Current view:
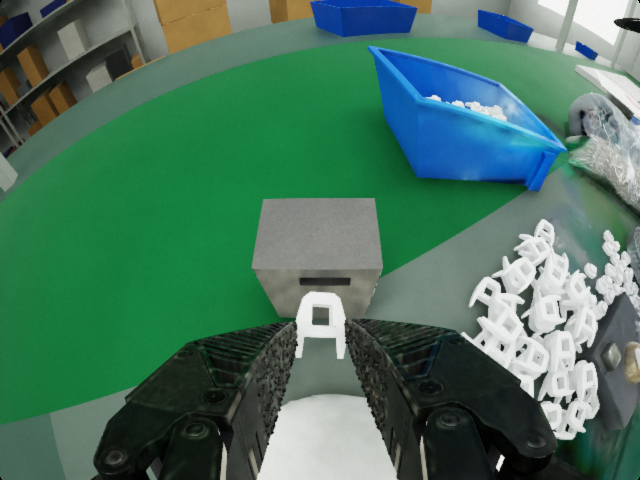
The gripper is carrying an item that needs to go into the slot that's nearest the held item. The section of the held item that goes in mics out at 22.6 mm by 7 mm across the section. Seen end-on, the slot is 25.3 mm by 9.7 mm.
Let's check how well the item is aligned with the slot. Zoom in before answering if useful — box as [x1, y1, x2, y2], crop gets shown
[250, 240, 400, 390]
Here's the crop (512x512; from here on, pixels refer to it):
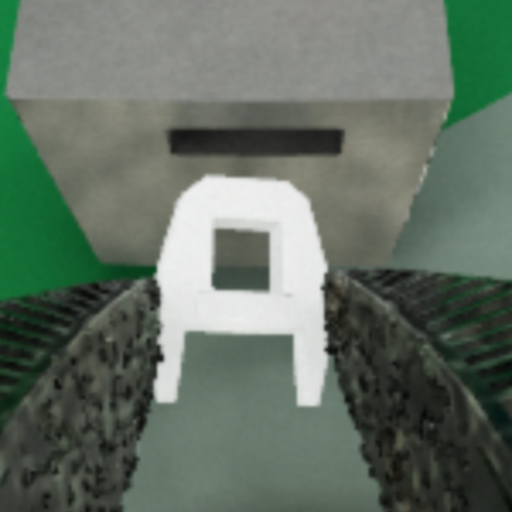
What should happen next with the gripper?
Swing the item's rear end 7 degrees nearer to the camera, pivoting on its leading end. Roll it 15 degrees anticlockwise, as seen from its rear end. Shift the item 1.6 mm to the right and 3.8 mm further from the camera. Then slide it straight in.
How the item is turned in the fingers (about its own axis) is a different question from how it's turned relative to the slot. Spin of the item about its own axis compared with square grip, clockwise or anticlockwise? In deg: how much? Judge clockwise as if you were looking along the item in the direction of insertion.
14 degrees clockwise
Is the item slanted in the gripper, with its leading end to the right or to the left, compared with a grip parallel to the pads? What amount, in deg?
3 degrees right
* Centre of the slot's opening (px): (255, 142)
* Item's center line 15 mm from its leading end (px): (241, 292)
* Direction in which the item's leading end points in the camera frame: [0.01, -0.90, 0.43]
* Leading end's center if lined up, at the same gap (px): (254, 193)
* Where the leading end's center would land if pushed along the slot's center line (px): (243, 131)
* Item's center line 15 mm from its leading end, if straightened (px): (241, 289)
